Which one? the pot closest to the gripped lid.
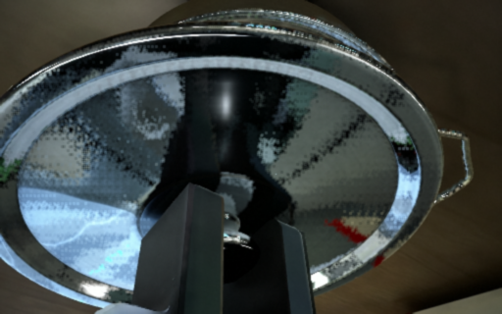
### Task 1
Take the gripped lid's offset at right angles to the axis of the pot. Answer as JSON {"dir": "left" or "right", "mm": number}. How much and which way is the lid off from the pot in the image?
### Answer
{"dir": "left", "mm": 8}
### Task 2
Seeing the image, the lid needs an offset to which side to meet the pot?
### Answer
The right
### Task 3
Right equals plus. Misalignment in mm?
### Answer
-8 mm
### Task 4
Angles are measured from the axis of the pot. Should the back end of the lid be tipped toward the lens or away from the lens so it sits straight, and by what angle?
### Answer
Toward the lens, 8°
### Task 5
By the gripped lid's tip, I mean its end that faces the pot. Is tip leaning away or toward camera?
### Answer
toward
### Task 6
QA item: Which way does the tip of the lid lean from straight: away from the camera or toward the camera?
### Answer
The tip leans 8° toward the camera.
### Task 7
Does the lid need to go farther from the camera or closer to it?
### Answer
Farther from the camera, by 16 mm.
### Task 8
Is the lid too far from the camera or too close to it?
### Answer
Too close to the camera, by 16 mm.
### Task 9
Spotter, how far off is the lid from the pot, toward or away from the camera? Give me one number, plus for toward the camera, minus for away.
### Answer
+16 mm
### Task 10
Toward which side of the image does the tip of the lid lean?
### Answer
Left
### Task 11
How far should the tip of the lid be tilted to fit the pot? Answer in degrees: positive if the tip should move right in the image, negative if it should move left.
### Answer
+4°
